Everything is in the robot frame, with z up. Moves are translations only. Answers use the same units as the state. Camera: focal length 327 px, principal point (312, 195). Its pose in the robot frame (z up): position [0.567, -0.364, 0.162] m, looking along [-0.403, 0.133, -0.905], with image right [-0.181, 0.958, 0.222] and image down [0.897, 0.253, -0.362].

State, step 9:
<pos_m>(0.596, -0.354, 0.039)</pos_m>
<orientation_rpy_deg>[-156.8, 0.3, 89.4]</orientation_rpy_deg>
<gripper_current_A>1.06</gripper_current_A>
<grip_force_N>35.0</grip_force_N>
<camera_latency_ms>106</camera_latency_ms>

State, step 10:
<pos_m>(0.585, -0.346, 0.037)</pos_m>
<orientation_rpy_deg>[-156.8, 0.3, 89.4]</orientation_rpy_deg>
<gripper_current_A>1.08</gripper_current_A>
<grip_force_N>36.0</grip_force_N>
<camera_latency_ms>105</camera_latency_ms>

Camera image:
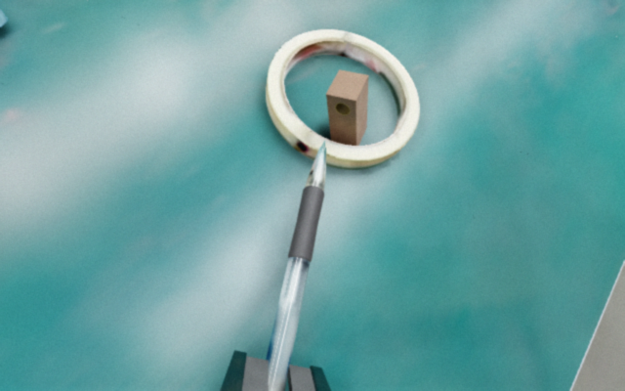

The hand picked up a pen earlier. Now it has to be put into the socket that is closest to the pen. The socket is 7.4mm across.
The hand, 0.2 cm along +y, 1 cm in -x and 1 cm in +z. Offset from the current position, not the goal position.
(-0.010, 0.002, 0.010)

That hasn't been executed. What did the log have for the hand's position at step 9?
(0.596, -0.354, 0.039)
